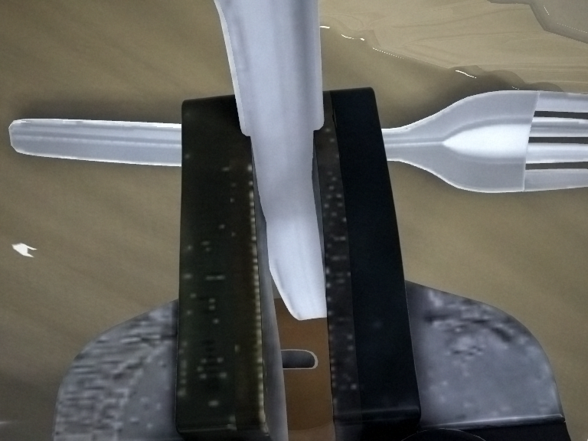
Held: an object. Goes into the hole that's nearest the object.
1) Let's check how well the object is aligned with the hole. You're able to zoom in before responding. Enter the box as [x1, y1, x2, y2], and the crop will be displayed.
[180, 170, 440, 430]
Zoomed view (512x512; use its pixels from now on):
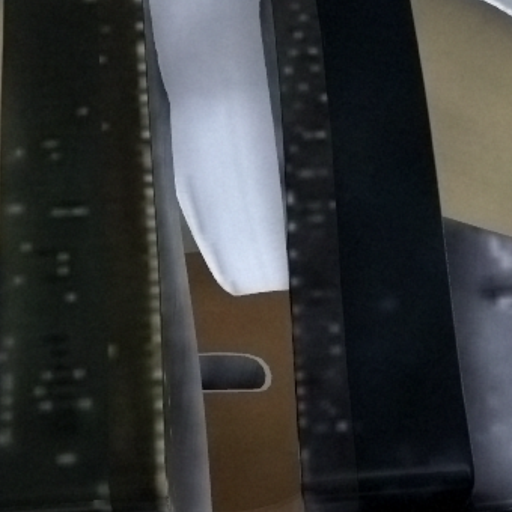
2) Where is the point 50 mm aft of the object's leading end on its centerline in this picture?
(210, 68)
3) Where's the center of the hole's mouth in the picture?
(215, 372)
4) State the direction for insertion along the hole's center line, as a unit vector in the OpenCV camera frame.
[-0.11, 0.68, 0.73]
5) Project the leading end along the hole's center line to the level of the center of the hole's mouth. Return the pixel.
(241, 384)
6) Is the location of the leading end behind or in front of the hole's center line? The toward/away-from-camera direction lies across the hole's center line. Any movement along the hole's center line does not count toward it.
in front
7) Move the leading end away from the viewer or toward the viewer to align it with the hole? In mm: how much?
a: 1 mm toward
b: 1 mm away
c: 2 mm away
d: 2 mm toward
b
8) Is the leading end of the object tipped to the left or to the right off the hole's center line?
right
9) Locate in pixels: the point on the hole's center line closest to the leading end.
(235, 272)
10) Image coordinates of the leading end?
(264, 285)
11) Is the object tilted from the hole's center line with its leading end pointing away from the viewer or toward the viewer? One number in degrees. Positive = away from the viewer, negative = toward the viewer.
20
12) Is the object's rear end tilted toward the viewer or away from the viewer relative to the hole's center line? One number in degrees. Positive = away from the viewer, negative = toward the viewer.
-20
